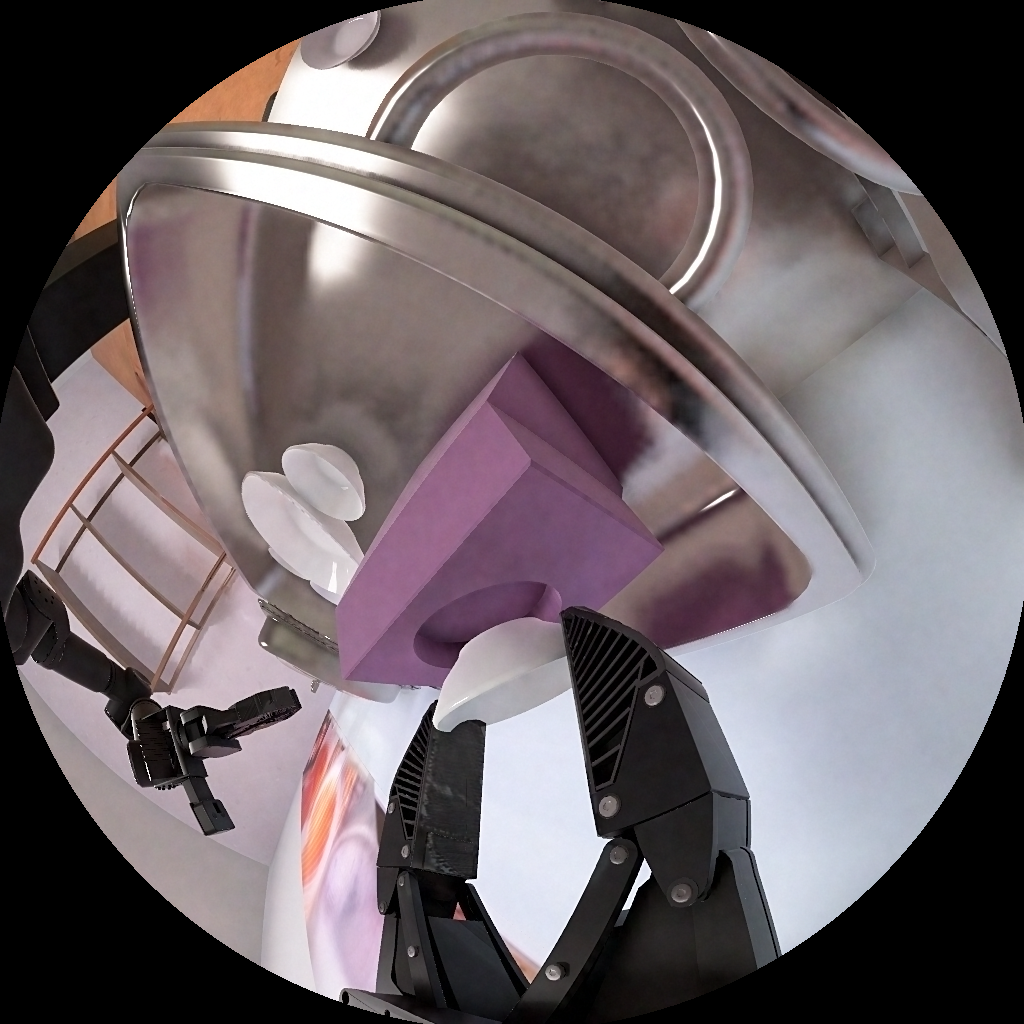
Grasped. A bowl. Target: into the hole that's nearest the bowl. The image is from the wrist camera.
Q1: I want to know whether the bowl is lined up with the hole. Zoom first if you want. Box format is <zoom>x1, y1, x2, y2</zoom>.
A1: <zoom>340, 480, 610, 750</zoom>
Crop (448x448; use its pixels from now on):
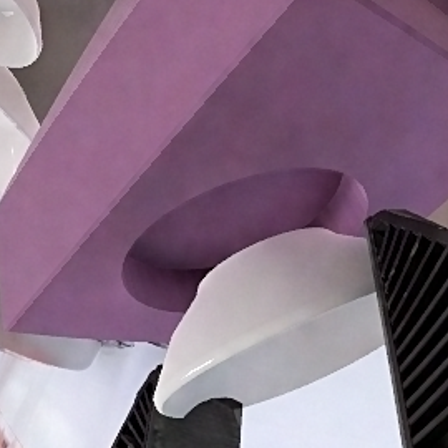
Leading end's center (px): x=268, y=269
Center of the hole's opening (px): x=249, y=251
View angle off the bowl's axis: 70°
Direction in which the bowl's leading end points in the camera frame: [-0.40, -0.68, 0.61]
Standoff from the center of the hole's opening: 0.67 cm
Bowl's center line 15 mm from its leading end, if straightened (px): x=291, y=323
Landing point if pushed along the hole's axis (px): x=259, y=246
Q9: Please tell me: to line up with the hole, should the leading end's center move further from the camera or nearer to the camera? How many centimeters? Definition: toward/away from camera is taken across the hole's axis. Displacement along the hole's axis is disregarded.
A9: 0.07 cm further
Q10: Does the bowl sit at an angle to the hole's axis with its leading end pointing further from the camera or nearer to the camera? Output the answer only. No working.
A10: Nearer
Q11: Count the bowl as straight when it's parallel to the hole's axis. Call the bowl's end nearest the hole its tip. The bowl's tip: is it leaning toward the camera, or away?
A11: toward
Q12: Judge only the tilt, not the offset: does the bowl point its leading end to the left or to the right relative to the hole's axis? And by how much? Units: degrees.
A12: 2° left
